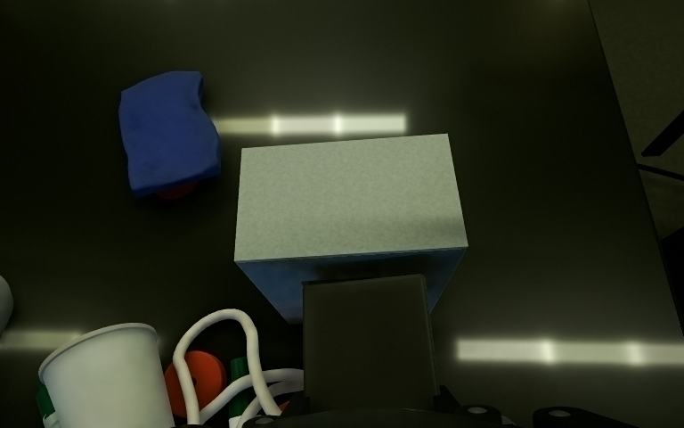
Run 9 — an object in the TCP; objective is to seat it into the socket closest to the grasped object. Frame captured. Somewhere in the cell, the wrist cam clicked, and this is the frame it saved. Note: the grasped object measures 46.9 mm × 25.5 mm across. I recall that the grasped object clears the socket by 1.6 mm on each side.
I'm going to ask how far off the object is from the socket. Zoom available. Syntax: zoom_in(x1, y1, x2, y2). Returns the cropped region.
zoom_in(240, 128, 540, 428)
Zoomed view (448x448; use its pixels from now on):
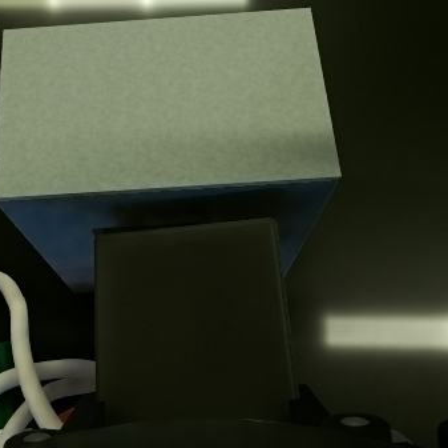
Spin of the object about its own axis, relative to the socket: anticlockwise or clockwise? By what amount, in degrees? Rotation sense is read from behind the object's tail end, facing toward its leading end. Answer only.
8° anticlockwise
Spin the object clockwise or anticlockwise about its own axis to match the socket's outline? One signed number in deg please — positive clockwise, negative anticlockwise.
8
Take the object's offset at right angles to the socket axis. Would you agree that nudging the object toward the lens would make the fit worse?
Yes
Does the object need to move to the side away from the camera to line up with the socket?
Yes
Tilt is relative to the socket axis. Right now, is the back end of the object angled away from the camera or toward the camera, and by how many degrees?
Away from the camera, 2 degrees
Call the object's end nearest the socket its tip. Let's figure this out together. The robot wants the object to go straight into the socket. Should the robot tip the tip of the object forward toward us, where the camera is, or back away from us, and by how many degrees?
Back away from us, 2 degrees.
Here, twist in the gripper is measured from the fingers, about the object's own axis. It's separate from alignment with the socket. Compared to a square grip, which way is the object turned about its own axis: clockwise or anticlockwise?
anticlockwise
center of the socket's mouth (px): [176, 237]
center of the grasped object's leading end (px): [189, 236]
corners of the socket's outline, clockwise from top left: [90, 228], [260, 218], [252, 244], [103, 253]
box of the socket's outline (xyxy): [90, 218, 260, 253]
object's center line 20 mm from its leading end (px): [194, 313]
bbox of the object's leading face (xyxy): [92, 215, 278, 254]
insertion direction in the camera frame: [-0.04, -0.90, 0.43]
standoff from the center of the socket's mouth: 7.9 mm
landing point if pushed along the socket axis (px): [187, 208]
